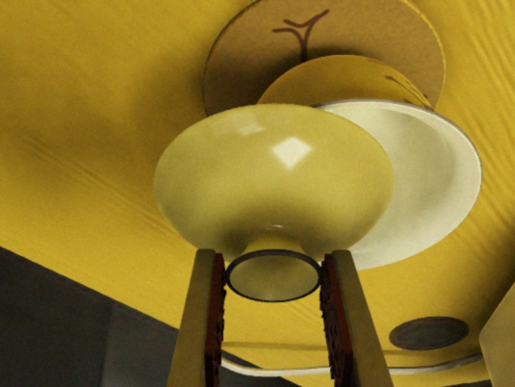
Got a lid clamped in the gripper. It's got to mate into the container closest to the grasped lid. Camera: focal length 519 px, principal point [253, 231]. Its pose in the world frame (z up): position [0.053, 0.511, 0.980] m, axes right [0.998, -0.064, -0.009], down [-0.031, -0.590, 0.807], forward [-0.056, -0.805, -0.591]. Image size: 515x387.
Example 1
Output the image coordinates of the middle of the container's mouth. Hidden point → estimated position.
[343, 203]

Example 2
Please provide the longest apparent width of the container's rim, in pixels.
258 px

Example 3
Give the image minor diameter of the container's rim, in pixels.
162 px

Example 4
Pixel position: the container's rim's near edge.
[344, 105]

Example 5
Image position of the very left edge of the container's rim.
[219, 212]

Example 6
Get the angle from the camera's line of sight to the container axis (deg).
51°

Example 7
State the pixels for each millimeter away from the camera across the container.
1.8

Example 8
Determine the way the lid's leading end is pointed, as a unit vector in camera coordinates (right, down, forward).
[0.01, -0.81, 0.59]

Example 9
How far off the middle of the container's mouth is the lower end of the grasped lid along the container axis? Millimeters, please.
7 mm

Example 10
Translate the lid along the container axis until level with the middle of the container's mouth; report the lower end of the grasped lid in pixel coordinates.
[272, 177]

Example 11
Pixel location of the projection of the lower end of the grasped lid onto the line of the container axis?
[345, 220]

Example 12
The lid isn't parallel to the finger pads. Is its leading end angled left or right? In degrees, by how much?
0°

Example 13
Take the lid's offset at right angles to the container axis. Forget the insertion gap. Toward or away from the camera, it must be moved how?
Away from the camera

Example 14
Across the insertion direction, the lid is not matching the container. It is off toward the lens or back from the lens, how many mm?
Toward the lens, 16 mm.

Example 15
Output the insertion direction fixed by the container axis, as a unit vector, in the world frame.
[0.00, 0.00, -1.00]

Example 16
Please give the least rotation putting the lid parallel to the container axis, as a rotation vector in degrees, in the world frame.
[0, 0, 0]

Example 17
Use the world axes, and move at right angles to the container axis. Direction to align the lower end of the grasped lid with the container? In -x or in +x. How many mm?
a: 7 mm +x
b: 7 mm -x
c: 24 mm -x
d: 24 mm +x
d

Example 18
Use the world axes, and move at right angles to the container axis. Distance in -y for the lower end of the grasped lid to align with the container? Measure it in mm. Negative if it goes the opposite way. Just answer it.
+15
